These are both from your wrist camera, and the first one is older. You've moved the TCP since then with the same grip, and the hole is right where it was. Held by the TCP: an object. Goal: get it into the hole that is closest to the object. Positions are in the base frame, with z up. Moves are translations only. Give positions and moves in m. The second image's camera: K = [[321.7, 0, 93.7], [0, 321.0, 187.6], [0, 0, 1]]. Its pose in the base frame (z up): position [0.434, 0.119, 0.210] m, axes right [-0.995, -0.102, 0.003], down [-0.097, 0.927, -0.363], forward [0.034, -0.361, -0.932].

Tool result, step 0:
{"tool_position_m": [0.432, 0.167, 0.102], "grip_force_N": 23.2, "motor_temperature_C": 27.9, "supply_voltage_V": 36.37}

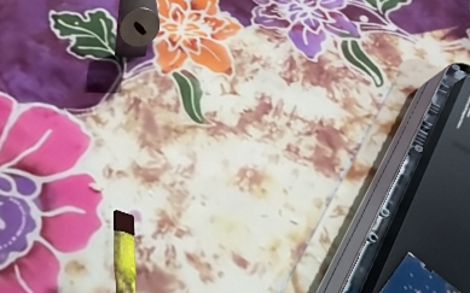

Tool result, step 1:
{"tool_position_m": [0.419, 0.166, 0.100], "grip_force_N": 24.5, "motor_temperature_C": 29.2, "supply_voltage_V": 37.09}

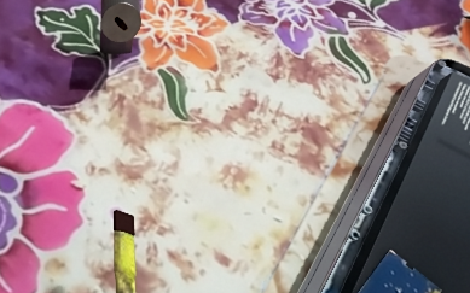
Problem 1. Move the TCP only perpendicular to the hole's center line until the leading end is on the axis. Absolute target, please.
[0.417, 0.165, 0.103]

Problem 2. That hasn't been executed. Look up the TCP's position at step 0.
[0.432, 0.167, 0.102]

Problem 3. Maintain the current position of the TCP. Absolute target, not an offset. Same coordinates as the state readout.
[0.419, 0.166, 0.100]
